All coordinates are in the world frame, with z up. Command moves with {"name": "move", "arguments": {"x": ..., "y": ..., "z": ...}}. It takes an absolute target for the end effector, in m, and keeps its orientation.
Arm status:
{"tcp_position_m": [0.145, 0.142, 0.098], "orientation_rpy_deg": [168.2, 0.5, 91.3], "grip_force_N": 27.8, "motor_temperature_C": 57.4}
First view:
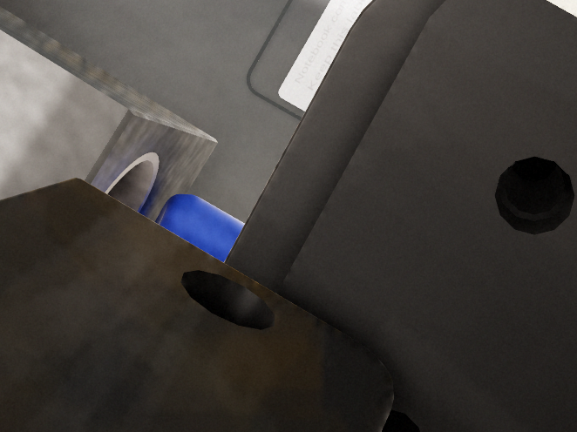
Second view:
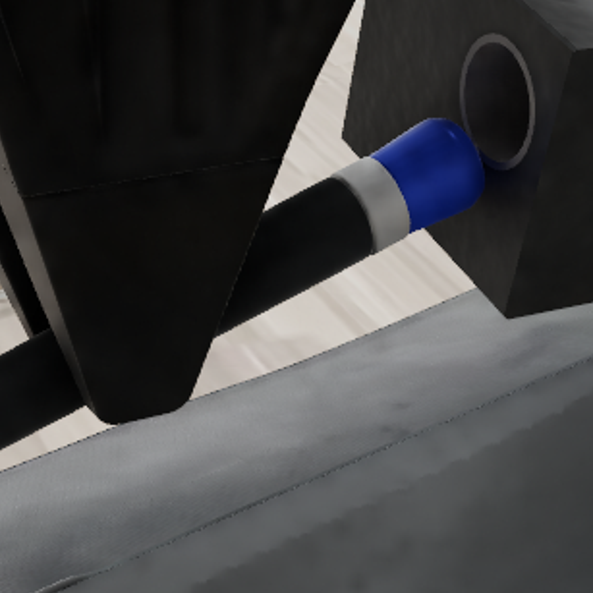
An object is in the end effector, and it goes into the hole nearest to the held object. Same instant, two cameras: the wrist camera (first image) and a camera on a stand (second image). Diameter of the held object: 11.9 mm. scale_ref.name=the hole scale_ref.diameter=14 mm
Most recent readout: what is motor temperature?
57.4 C
